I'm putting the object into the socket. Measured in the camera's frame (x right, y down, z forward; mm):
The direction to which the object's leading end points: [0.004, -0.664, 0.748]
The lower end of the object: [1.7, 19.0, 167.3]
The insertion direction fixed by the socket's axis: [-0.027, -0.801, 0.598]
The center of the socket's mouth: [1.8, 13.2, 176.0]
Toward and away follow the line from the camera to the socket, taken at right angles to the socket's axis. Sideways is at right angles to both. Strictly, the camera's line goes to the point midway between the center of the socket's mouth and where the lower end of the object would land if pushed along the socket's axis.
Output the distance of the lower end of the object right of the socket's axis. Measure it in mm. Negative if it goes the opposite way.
-0.3

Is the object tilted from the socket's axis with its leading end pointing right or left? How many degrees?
1° right

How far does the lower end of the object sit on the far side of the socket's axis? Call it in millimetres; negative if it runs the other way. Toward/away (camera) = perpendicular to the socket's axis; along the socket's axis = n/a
-3.5

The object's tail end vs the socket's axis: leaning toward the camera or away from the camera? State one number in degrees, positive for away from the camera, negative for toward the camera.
-12
